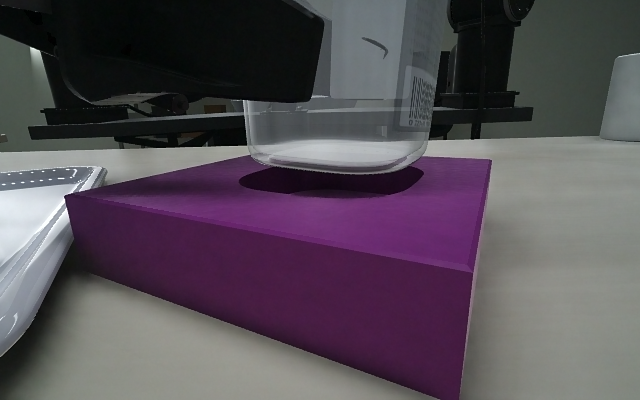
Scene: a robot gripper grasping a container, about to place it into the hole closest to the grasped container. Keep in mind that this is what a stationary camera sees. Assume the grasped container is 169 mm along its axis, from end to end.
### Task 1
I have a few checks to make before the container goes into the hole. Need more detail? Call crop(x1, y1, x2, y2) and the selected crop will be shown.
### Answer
crop(130, 0, 470, 340)
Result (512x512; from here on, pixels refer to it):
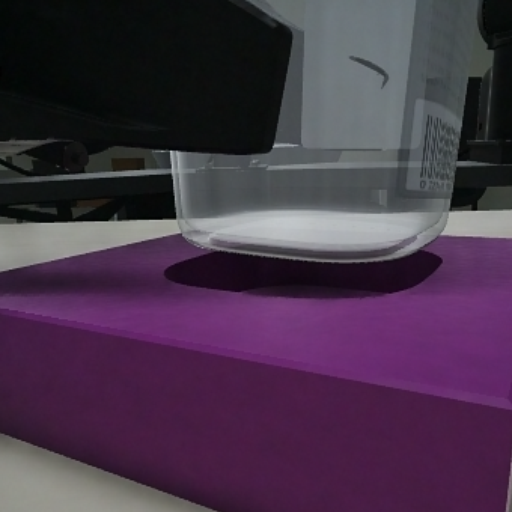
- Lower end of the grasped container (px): (314,238)
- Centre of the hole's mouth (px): (306,262)
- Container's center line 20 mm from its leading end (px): (316,156)
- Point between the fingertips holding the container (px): (346,99)
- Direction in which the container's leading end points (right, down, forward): [-0.01, 0.96, 0.29]
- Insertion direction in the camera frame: [0.03, 0.96, 0.27]
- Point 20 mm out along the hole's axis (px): (304,180)
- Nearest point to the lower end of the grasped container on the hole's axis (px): (305,240)
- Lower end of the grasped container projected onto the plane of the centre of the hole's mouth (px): (315,259)
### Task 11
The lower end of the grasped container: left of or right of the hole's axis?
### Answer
Right
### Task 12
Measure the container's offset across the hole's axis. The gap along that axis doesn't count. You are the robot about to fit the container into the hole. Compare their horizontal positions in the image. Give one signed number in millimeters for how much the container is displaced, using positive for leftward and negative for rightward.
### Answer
-2.3 mm
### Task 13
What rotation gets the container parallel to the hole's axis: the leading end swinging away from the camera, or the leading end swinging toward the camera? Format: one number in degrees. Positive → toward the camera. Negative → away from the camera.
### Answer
1
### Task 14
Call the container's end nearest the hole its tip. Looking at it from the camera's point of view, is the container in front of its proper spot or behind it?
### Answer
behind
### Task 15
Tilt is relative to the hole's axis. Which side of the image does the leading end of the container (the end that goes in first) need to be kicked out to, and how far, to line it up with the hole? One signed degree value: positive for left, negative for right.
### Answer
-2°
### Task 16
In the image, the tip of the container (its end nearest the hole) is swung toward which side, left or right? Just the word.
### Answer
left
